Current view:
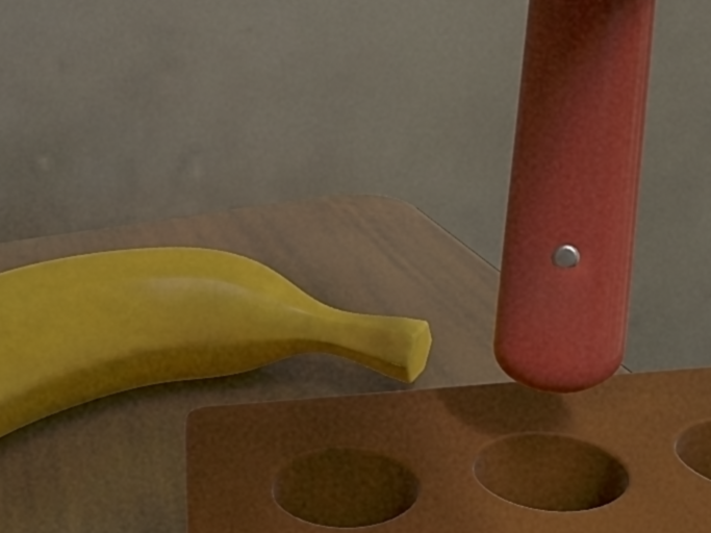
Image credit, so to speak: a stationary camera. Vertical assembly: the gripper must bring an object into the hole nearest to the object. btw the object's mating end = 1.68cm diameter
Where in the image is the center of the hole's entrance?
(548, 469)
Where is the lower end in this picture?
(553, 391)
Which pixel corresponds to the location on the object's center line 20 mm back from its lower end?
(567, 242)
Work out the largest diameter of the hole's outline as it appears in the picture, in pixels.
155 px
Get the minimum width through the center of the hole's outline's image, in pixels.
76 px
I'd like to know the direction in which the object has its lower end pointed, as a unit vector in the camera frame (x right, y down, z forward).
[-0.03, 0.98, 0.17]
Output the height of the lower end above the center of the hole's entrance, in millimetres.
10 mm
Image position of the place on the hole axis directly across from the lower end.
(554, 407)
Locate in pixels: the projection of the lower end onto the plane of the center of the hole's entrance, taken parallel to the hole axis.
(548, 452)
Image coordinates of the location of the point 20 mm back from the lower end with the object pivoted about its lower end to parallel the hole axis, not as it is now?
(564, 251)
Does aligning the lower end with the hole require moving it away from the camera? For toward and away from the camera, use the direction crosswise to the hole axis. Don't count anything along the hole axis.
no
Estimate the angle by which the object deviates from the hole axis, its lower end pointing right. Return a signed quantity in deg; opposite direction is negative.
-1
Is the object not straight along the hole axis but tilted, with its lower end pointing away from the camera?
no
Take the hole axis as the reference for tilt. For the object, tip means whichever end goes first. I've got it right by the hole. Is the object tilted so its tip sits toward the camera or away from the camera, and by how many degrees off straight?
Tip toward the camera, 19°
